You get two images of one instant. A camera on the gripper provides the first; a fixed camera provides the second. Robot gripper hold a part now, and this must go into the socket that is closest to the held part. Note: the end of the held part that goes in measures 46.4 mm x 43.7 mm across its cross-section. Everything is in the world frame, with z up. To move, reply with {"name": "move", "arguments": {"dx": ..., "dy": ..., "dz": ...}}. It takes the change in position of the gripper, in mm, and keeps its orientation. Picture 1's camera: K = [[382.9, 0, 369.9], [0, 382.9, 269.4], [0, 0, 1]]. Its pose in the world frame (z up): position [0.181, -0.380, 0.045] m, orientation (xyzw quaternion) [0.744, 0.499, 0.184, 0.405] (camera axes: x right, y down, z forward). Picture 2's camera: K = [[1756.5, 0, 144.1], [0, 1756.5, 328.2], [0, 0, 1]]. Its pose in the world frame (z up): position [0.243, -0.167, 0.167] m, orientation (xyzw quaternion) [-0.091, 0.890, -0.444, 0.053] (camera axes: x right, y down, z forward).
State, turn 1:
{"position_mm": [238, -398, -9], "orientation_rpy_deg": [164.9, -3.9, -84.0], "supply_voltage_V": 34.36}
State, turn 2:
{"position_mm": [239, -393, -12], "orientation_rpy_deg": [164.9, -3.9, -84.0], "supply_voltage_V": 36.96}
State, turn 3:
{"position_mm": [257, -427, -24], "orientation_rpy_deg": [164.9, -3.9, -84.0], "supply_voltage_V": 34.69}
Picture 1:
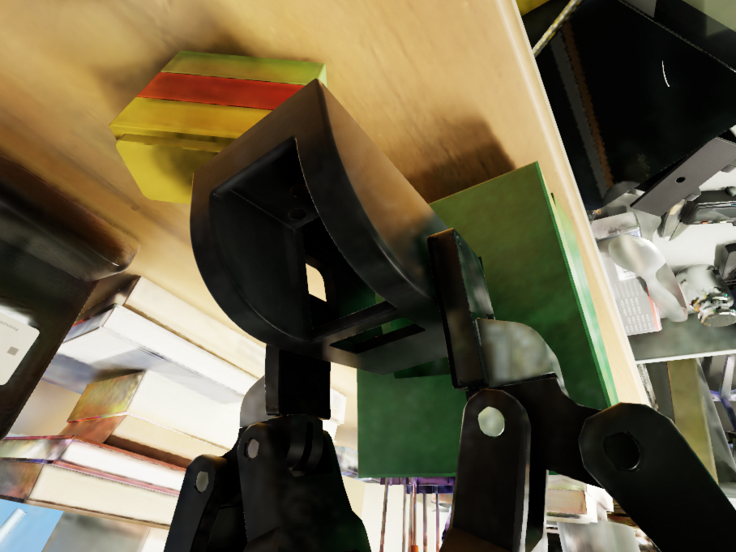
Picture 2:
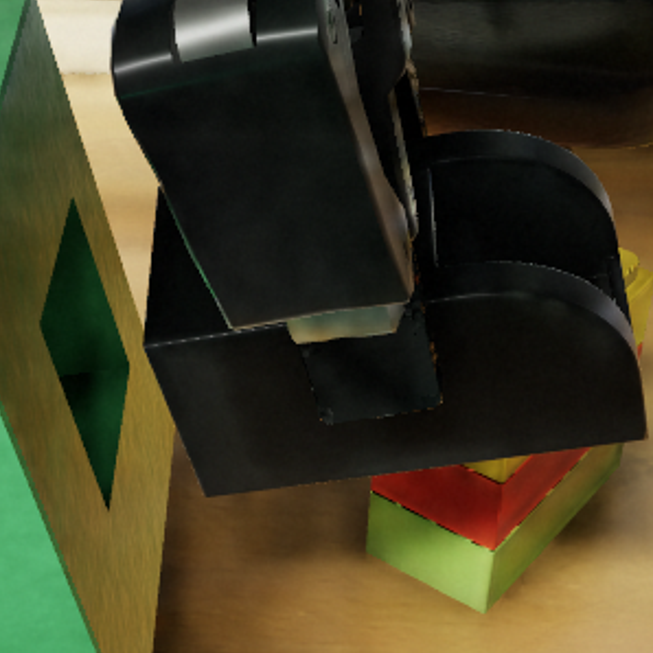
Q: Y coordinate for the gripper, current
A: -427 mm

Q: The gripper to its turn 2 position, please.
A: {"name": "move", "arguments": {"dx": -18, "dy": 34, "dz": 12}}

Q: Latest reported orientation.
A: [164.9, -3.9, -84.0]

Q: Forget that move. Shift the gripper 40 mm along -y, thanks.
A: {"name": "move", "arguments": {"dx": 0, "dy": -40, "dz": 0}}
